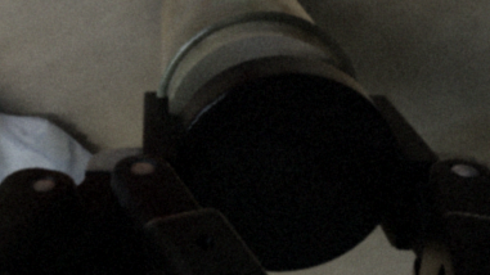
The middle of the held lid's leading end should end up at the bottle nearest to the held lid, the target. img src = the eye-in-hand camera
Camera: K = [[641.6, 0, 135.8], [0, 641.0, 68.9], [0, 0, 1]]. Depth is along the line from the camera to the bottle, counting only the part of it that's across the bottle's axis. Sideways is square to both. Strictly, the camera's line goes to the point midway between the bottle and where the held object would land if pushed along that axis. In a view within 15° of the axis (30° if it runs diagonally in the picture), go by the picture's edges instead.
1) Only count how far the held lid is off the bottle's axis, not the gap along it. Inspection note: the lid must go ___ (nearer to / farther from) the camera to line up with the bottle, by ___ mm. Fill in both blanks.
Nearer to, 6 mm
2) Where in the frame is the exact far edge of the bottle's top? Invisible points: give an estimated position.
[289, 203]
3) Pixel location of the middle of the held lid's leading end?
[275, 155]
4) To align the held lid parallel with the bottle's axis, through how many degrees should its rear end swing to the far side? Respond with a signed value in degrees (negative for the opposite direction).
-1
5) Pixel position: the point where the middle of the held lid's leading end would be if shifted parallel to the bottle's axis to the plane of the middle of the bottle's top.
[272, 147]
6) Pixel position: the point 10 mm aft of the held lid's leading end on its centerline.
[283, 177]
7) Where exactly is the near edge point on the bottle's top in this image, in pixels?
[233, 40]
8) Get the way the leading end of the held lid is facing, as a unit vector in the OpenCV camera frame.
[0.03, -0.36, 0.93]
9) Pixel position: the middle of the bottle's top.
[262, 125]
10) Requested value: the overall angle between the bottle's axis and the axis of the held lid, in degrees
1°
